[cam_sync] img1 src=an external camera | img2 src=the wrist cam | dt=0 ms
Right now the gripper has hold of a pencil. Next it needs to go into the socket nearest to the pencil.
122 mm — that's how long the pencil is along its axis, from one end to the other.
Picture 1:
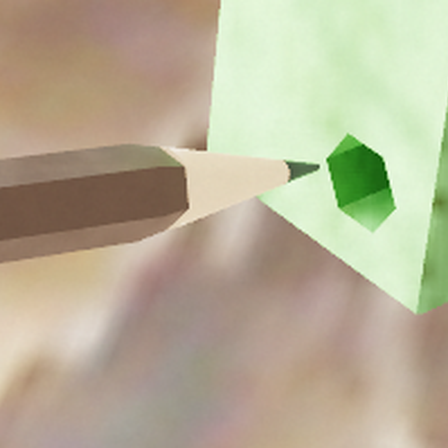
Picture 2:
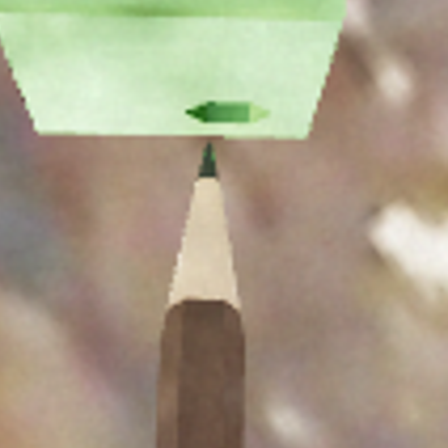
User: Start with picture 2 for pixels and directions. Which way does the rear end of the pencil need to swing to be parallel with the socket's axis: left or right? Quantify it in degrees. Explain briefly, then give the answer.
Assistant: Leading end at (209, 143)
20 mm back along its center line: (202, 353)
If it were straight, that would be at (205, 365)
The difference has a component of 2.9 px left
At about 11.68 px/mm, that's 2.9 / 11.68 = 0.2 mm
Its rear end leans asin(0.2 / 20) = 1° that way, so its leading end points right
Answer: Right, 1°

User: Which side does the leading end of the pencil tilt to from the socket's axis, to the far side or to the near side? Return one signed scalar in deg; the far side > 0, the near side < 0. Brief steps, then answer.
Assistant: If it were straight, the pencil would be seen about 75° from end-on
It's seen about 62° from end-on
Its rear end leans 75 - 62 = 13° to the near side, so its leading end points to the far side
Answer: 13

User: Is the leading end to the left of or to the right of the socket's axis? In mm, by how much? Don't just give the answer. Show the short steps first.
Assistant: Leading end at (209, 143), socket at (228, 113)
Gap along the axis ≈ 3.3 mm
Pushed straight in, it lands at (209, 107)
Its miss has a component of 19.1 px left
Scale that way ≈ 11.02 px/mm
Offset = 19.1 / 11.02 = 1.7 mm
Answer: Left, 1.7 mm

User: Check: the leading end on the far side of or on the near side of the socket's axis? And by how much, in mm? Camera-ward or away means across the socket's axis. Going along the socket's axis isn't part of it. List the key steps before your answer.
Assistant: Picture 2: leading end at (209, 143), socket at (228, 113)
Picture 1: leading end at (317, 167), socket at (360, 183)
Let g be the gap along the axis, d the offset away from picture 2's camera, and s the offset to the right in picture 2
s ≈ -1.7 mm
In picture 2 it looks 2.7 mm out along the axis: 0.96 g + 0.27 d = 2.7
In picture 1 it looks -2.5 mm across the axis (down is positive): 0.73 d + 0.68 s = -2.5
Solving: g = 3.3 mm, d = -1.8 mm
Answer: Near side, 1.8 mm

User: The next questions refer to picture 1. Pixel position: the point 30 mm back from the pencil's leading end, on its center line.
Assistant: (13, 209)

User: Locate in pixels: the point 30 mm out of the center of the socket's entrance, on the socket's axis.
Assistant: (55, 313)

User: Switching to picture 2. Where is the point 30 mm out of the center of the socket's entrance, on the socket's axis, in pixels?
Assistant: (223, 444)

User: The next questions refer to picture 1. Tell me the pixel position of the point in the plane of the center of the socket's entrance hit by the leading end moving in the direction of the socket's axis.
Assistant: (348, 154)
